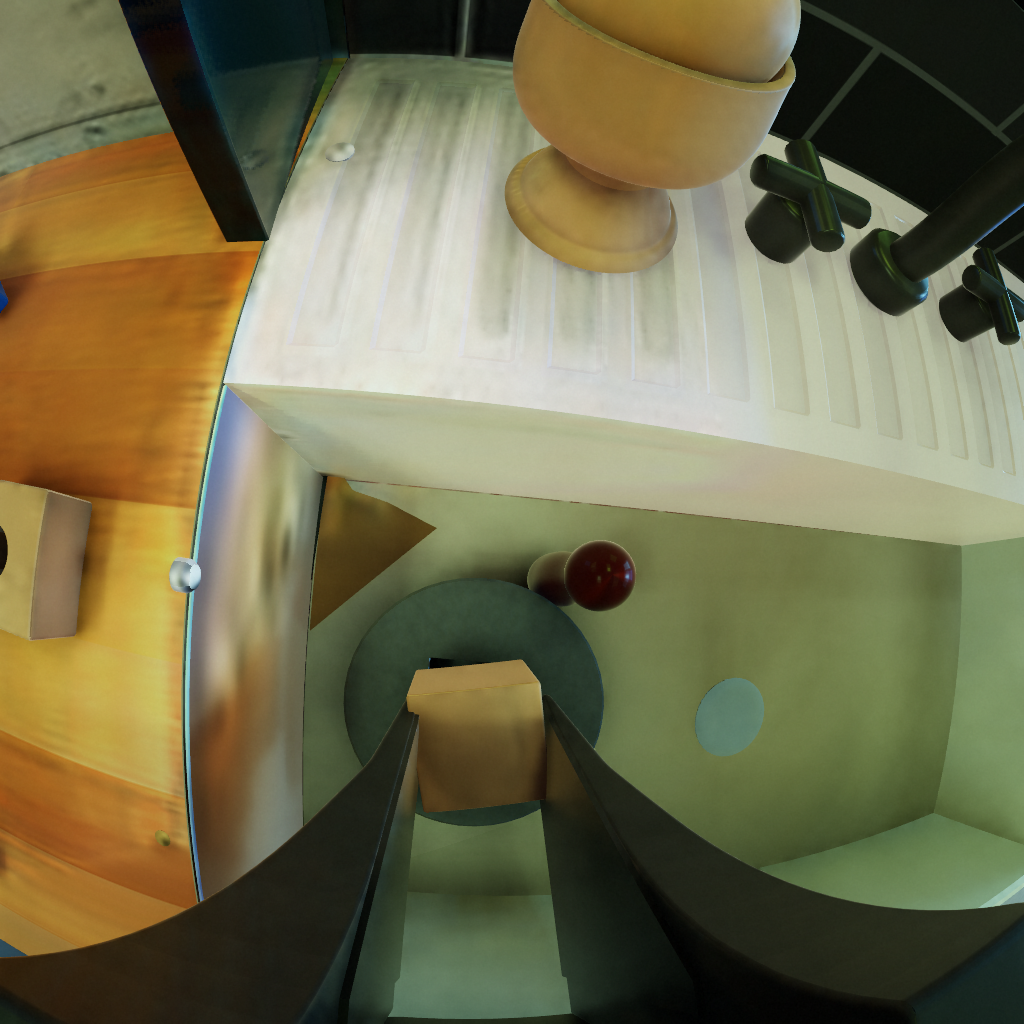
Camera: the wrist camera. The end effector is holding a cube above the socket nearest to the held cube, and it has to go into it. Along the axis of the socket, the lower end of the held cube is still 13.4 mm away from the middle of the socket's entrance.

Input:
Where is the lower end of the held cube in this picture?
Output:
(475, 715)

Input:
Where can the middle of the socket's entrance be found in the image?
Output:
(475, 709)

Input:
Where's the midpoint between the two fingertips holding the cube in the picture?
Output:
(475, 701)

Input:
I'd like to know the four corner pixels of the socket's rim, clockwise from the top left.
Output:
(429, 657), (529, 665), (520, 757), (422, 751)

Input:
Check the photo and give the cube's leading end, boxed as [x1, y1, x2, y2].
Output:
[415, 658, 532, 767]

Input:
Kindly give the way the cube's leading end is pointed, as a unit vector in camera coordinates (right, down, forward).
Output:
[-0.11, 0.11, 0.99]

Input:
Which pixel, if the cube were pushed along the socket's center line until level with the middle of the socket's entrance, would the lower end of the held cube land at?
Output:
(472, 704)

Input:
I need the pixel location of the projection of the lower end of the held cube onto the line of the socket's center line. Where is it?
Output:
(478, 720)

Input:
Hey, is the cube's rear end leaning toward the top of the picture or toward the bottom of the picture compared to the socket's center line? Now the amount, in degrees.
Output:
Down, 2°

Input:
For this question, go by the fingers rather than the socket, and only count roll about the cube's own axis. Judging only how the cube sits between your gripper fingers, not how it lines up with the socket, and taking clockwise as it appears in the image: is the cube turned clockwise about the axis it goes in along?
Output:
No

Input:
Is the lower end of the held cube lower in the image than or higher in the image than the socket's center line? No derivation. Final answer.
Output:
Higher

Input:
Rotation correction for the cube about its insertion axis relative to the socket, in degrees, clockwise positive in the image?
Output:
+11

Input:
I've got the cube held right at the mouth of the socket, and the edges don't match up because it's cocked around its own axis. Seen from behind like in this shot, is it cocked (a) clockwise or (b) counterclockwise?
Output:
b

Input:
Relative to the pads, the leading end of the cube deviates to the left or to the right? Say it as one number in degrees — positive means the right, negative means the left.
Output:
0

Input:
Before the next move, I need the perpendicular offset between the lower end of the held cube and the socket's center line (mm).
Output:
1.8 mm
